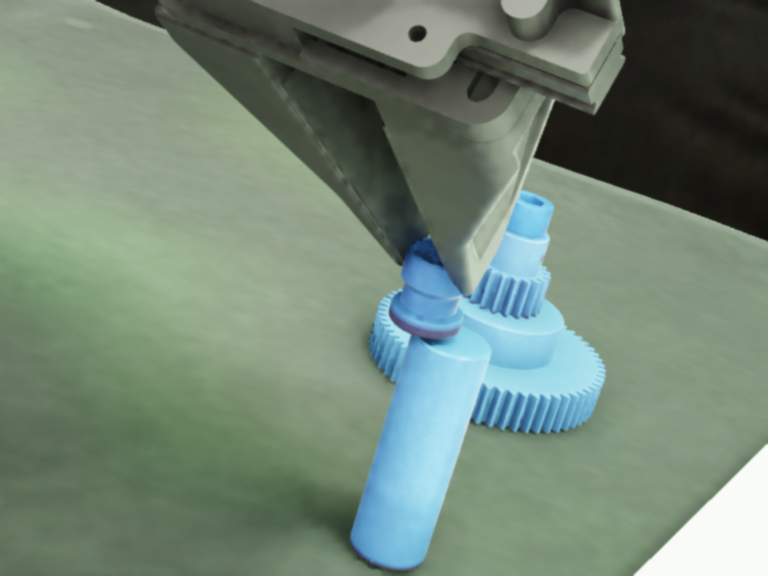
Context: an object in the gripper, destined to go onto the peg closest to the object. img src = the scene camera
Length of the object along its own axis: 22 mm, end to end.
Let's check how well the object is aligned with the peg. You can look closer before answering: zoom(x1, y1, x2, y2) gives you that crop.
zoom(300, 200, 560, 460)
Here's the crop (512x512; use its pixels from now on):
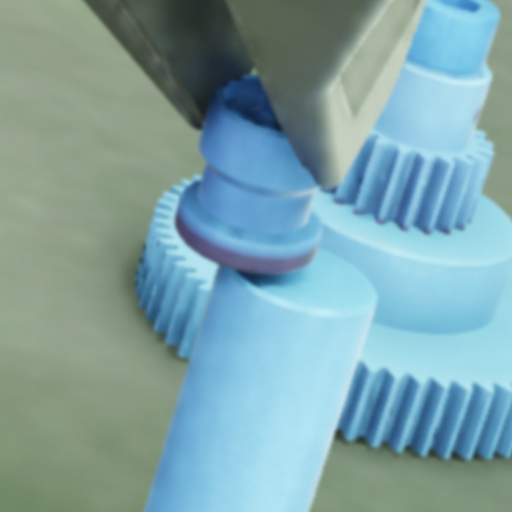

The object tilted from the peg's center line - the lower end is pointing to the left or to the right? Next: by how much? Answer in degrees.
2° right

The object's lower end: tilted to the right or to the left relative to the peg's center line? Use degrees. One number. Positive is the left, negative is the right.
-2

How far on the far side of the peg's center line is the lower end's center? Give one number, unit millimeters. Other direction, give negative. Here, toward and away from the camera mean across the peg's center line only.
0.1

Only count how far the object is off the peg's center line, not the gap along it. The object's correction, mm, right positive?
6.2 mm

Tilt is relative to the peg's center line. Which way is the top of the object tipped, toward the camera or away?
toward

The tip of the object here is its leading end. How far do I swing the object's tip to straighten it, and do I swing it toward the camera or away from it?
4°, toward the camera

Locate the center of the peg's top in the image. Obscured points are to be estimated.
(300,272)

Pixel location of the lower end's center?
(244,239)

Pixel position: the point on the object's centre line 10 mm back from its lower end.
(267,150)

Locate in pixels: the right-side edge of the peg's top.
(379,297)

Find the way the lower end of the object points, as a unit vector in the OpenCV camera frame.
[-0.21, 0.88, 0.43]

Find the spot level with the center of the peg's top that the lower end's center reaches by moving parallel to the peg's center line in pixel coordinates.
(240,253)
